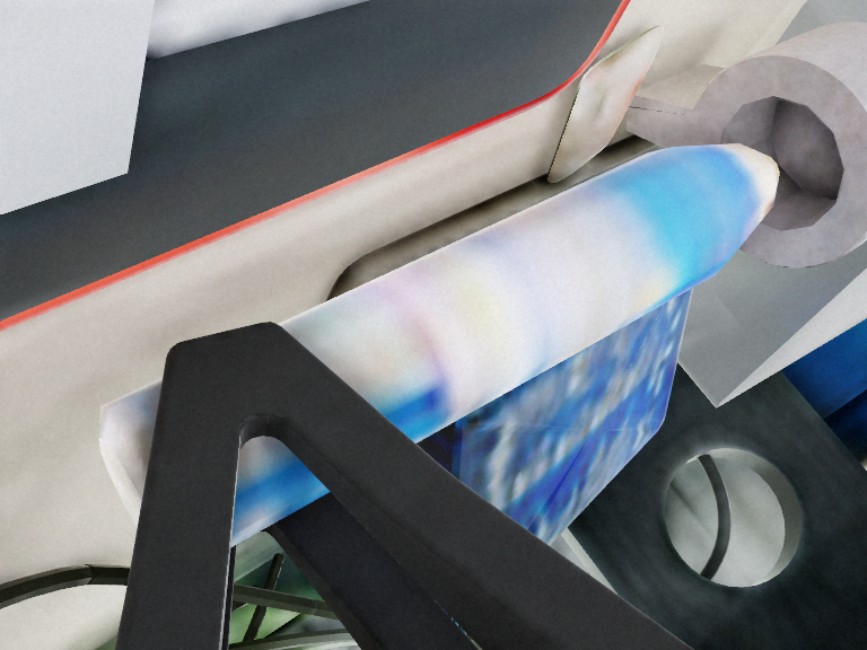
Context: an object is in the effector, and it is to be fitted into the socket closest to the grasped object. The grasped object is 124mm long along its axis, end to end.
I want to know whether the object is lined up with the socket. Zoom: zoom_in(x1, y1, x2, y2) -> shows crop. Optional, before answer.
zoom_in(370, 0, 840, 470)
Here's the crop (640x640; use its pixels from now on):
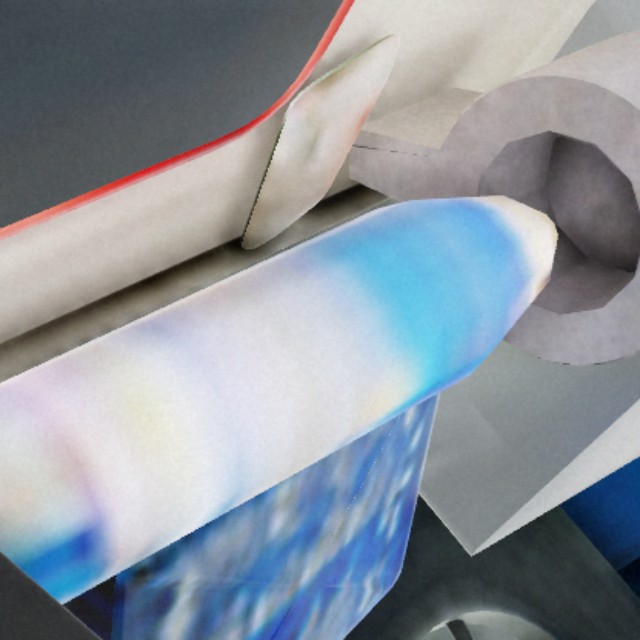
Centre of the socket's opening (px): [554, 225]
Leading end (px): [539, 232]
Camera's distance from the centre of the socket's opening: 19.9 cm
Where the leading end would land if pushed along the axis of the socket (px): [553, 224]
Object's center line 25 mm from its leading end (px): [408, 299]
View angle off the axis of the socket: 35°
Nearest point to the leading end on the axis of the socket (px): [540, 232]

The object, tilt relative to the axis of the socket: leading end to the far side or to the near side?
Near side
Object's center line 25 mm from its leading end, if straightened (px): [427, 292]
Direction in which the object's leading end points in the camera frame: [0.80, -0.40, 0.44]
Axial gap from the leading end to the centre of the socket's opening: 3.5 mm
